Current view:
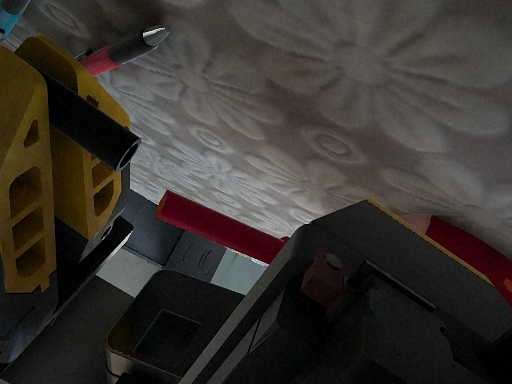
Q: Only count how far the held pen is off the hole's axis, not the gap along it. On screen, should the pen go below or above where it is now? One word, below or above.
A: above
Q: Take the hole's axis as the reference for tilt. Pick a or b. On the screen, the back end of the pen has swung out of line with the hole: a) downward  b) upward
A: b
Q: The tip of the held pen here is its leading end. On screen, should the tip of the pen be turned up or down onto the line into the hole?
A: up
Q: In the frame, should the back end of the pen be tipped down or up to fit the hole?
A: down
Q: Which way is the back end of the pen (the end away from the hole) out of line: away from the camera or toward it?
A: Away from the camera
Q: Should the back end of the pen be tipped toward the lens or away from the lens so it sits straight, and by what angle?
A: Toward the lens, 16°
